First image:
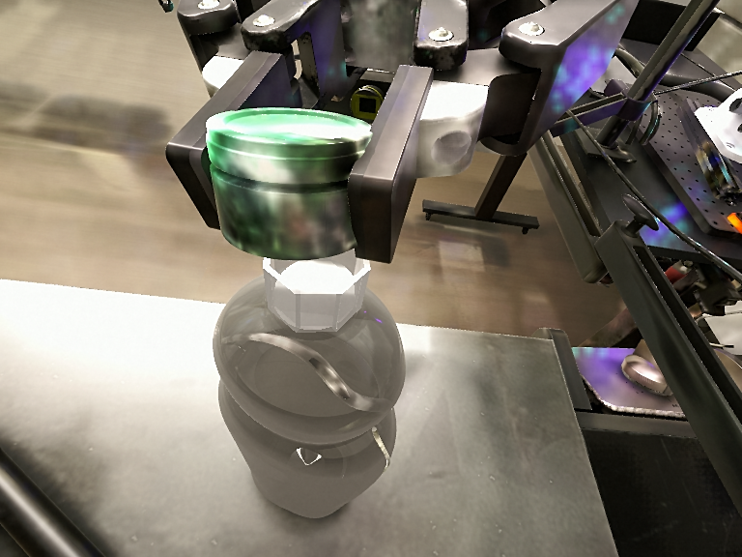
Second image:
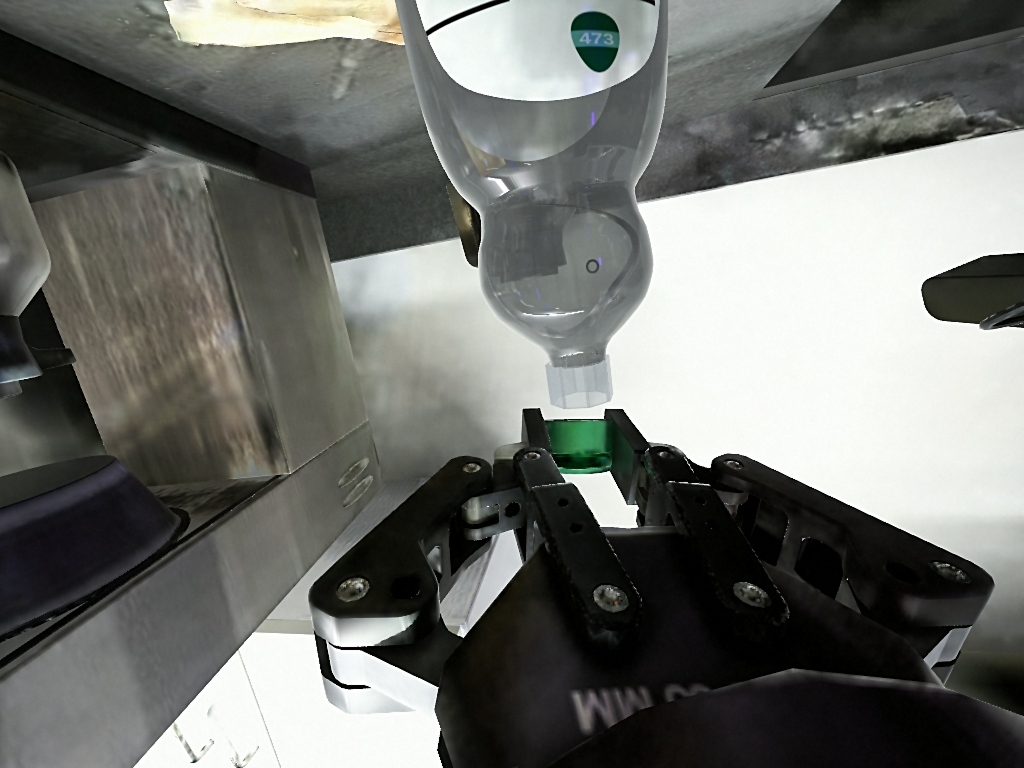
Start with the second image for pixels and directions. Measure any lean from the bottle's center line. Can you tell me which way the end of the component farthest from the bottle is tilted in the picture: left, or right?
Left

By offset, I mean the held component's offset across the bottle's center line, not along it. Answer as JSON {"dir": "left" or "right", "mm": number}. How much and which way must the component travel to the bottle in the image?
{"dir": "right", "mm": 4.3}

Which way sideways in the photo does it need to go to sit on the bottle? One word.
right

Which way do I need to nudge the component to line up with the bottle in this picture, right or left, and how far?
Right, 4.3 mm

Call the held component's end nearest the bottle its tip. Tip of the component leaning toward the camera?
No
